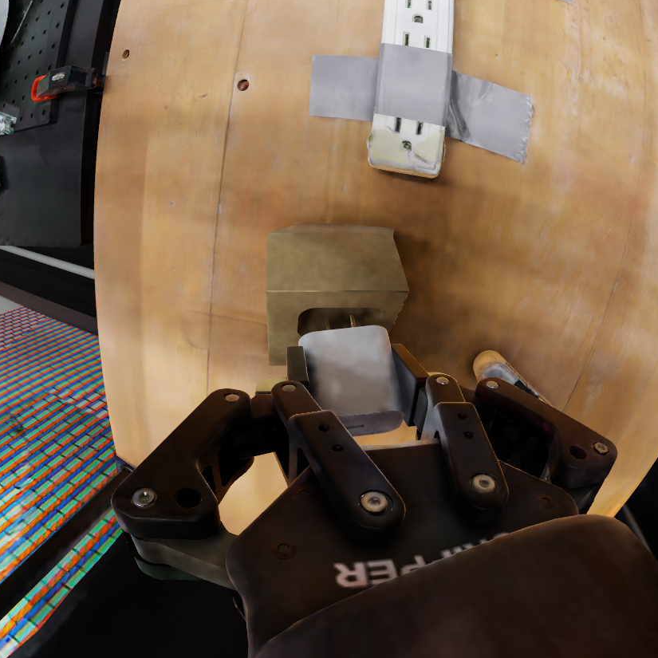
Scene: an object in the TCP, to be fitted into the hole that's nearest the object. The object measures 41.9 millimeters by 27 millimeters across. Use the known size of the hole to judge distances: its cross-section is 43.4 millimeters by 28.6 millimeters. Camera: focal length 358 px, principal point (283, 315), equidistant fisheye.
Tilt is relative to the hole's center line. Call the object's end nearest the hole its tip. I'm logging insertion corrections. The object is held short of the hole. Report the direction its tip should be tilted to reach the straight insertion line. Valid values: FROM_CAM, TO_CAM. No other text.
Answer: TO_CAM
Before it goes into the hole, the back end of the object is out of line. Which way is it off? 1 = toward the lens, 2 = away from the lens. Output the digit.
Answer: 1
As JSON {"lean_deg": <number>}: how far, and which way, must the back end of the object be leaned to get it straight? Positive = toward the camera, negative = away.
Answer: {"lean_deg": -3.4}
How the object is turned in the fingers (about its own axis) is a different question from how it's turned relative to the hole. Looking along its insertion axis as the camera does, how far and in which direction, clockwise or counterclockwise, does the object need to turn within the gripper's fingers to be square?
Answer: It needs to turn 8.9° clockwise in the fingers.
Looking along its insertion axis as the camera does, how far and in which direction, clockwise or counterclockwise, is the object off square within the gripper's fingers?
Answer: It's 8.9° counterclockwise off square in the fingers.
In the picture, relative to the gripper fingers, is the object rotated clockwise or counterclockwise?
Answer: It's rotated counterclockwise.
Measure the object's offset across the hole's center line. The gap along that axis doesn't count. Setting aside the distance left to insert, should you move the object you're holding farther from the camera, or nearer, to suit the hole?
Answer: Farther
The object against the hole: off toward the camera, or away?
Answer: toward the camera
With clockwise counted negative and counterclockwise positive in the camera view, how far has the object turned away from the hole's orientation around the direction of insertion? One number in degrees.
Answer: +9.0°
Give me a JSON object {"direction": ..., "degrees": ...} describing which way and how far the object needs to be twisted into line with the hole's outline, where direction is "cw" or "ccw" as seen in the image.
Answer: {"direction": "cw", "degrees": 9.0}
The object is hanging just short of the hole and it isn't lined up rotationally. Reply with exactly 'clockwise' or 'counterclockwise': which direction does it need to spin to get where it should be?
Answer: clockwise
